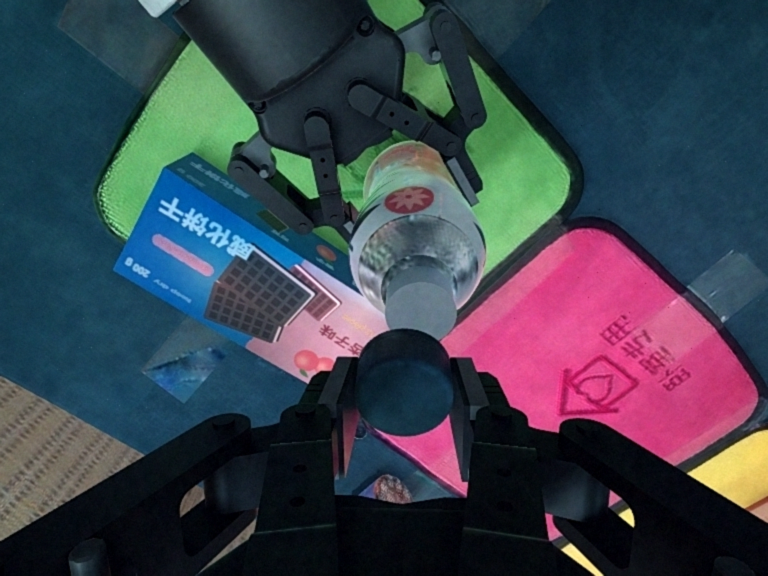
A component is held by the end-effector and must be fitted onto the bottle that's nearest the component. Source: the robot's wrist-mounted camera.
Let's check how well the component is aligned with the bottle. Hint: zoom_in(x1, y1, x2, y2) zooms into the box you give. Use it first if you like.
zoom_in(340, 260, 520, 440)
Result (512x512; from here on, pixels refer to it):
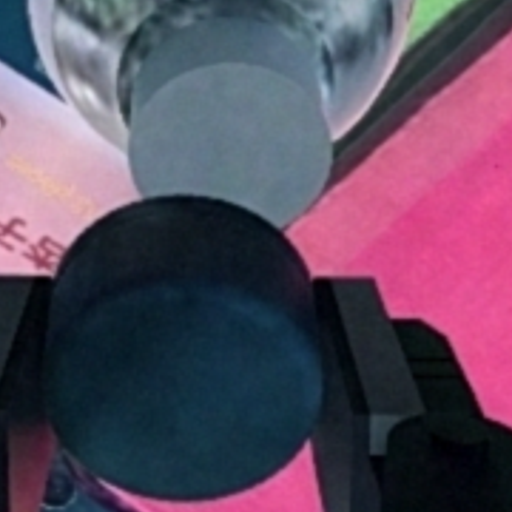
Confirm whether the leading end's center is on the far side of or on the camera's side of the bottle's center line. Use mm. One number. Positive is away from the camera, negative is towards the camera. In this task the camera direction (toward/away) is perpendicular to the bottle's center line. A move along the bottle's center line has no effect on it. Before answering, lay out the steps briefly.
Leading end at [182, 306], bottle at [230, 155]
Gap along the axis ≈ 22.4 mm
Pushed straight on, it lands at [182, 209]
Its miss has a component of 51.9 px away from the camera
Scale that way ≈ 6.52 px/mm
Offset = 51.9 / 6.52 = 8.0 mm
So: 8.0
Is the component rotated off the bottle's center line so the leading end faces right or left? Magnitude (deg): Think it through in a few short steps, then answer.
Leading end at [182, 306]
10 mm back along its center line: [181, 358]
If it were straight, that would be at [182, 357]
The difference has a component of 0.9 px left
At about 8.85 px/mm, that's 0.9 / 8.85 = 0.1 mm
Its back end leans asin(0.1 / 10) = 1° that way, so its leading end points right
So: 1 deg right
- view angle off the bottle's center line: 29 deg
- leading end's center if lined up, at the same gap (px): [236, 248]
